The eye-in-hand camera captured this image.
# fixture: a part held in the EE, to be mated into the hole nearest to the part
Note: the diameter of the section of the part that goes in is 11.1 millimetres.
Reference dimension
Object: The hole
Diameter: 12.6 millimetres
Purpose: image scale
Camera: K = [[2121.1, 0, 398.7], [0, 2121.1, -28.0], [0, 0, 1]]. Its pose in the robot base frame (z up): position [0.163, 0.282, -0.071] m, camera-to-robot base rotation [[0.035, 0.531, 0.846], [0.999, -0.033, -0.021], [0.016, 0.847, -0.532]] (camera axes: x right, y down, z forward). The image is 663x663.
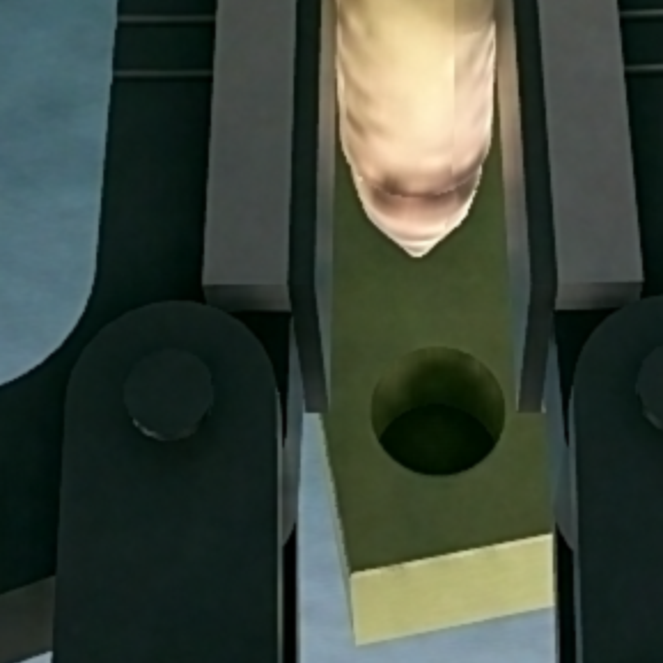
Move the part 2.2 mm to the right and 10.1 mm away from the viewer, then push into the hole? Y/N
No. That move goes the wrong way. Tilt the part's tail end 5 degrees toward the viewer, pivoting on its leading end. Shift the part 2.2 mm to the right and 10.1 mm toward the viewer. Then slide it straight in.
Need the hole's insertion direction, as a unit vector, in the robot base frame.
[1.00, -0.03, 0.00]
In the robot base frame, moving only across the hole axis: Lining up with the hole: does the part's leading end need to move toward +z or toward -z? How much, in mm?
+z, 10.2 mm
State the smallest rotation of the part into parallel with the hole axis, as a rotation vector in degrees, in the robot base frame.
[0, 5, 0]
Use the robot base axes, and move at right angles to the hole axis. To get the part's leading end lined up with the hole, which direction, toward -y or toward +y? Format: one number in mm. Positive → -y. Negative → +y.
-1.8
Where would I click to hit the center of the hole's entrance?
(438, 410)
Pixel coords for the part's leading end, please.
(417, 248)
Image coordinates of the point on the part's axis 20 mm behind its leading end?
(415, 128)
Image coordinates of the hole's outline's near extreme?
(436, 476)
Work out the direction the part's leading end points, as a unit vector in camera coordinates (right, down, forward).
[0.01, 0.60, 0.80]
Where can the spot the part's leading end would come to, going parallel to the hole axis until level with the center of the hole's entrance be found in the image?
(416, 309)
